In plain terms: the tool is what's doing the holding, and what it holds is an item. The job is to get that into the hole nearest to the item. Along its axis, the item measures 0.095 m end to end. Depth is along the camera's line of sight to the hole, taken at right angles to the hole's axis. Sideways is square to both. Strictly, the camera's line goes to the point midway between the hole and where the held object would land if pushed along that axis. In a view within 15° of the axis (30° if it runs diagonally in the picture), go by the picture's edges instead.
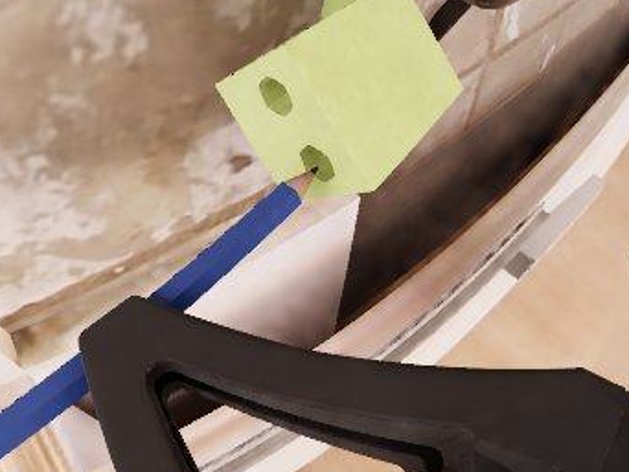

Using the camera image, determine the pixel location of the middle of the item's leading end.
(318, 166)
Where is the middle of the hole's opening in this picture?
(317, 164)
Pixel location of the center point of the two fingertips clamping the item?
(112, 324)
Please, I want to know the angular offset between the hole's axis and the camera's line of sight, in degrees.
56
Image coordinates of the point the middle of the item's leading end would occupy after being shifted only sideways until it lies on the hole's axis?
(311, 168)
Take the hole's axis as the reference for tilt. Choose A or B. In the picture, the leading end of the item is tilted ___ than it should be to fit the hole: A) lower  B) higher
B
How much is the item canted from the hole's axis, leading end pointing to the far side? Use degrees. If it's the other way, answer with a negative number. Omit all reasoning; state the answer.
0
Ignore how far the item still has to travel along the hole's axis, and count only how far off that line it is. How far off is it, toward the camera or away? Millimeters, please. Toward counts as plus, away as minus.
+2.8 mm
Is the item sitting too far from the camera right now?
No
